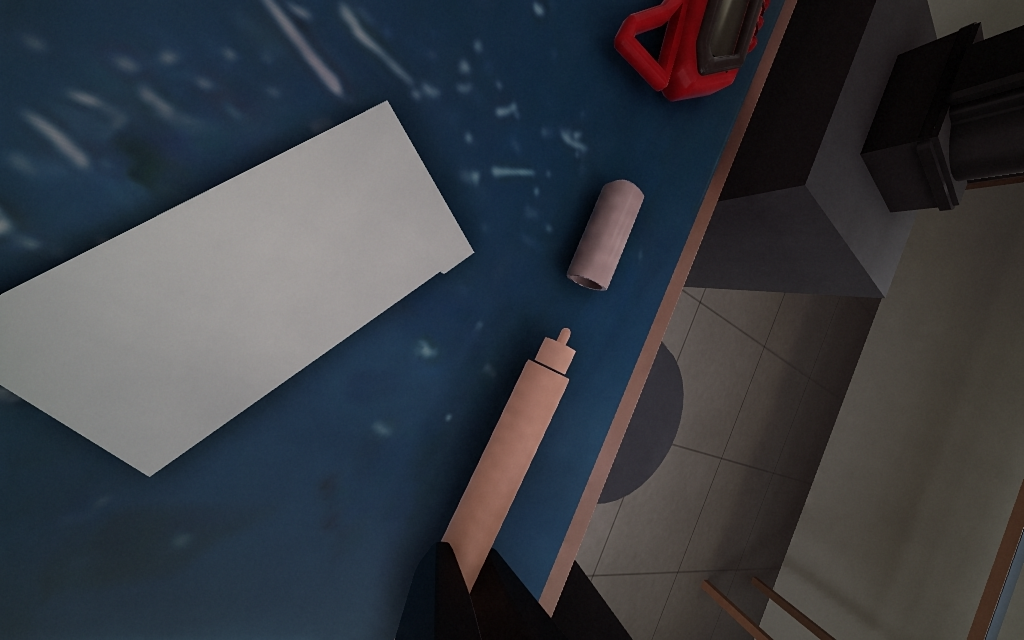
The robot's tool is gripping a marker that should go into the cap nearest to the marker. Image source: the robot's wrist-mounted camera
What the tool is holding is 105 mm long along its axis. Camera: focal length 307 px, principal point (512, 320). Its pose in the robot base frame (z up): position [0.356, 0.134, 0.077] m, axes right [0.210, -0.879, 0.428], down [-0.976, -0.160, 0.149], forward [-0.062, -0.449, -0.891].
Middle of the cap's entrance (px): (586, 282)
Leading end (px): (567, 328)
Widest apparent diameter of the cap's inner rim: 34 px
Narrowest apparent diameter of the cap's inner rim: 8 px
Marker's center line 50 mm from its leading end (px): (485, 503)
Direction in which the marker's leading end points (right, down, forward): [0.44, -0.89, 0.09]
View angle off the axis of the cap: 77°
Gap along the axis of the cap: 14.5 mm
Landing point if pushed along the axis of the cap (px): (587, 279)
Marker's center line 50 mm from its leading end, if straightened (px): (496, 501)
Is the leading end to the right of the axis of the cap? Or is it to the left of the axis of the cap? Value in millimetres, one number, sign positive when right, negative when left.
0.1
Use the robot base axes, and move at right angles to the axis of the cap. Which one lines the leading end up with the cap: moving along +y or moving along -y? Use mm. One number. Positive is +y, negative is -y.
-2.3
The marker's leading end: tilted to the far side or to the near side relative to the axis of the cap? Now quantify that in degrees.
Far side, 4°
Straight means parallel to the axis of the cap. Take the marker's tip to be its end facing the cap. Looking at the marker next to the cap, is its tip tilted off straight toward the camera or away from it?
Its tip is tilted off away from the camera.
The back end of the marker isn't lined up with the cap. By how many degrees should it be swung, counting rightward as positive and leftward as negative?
+3°
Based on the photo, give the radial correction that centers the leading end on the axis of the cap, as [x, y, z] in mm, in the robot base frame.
[-0.5, -2.3, -3.4]
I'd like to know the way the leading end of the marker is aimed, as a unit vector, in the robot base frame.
[0.96, -0.28, -0.03]
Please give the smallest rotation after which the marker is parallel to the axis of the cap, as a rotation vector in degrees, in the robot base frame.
[0, -2, 5]
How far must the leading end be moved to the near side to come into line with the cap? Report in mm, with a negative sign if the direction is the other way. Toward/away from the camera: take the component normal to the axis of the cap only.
-4.1
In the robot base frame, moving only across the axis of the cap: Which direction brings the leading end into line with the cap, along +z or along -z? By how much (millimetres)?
-z, 3.4 mm
